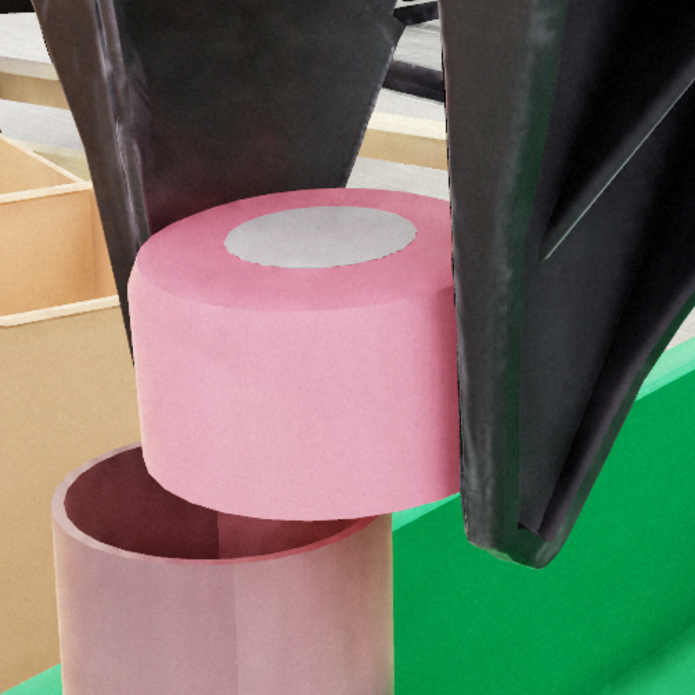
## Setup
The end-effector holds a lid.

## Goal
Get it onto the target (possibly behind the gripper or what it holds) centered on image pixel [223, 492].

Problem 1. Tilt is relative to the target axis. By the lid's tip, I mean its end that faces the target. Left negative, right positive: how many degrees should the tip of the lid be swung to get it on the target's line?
-2°
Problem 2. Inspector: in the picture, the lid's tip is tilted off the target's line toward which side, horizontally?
Right
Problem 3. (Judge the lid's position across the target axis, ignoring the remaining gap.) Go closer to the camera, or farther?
Farther.
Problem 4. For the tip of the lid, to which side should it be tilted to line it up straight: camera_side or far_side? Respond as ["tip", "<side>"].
["tip", "camera_side"]
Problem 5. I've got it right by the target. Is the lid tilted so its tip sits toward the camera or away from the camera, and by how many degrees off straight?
Tip away from the camera, 2°
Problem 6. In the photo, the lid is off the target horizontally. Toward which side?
The right side
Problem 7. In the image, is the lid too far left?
No
